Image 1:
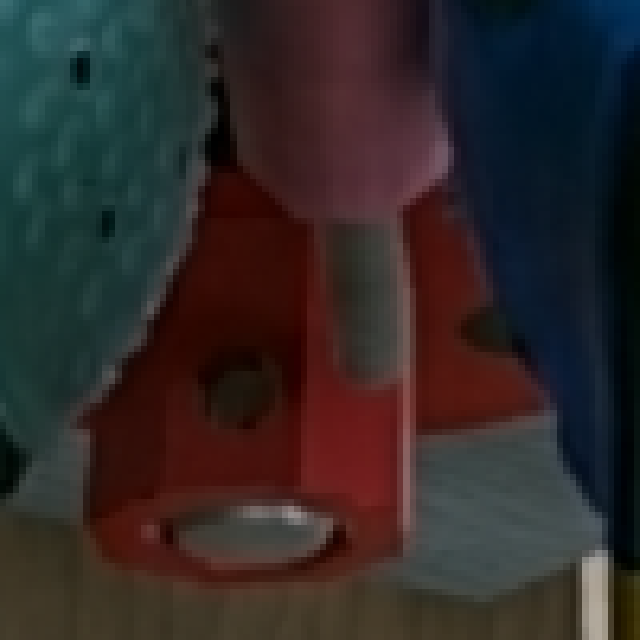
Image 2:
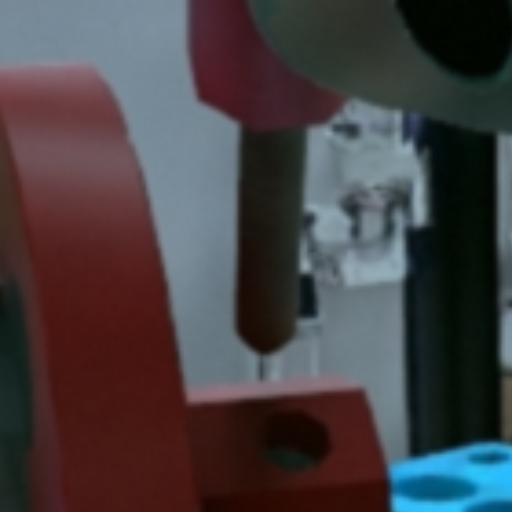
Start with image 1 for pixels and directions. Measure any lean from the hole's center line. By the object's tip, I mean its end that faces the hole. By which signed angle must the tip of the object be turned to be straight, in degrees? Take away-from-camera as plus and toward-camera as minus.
+4.2°
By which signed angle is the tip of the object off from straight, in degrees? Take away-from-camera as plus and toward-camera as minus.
-4.2°
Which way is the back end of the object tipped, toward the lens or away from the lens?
Away from the lens
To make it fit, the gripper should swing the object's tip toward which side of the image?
Right
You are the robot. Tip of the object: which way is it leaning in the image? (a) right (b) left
b
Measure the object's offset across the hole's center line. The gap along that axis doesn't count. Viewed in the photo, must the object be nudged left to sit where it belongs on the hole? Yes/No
Yes
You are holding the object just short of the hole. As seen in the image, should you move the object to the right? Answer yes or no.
No
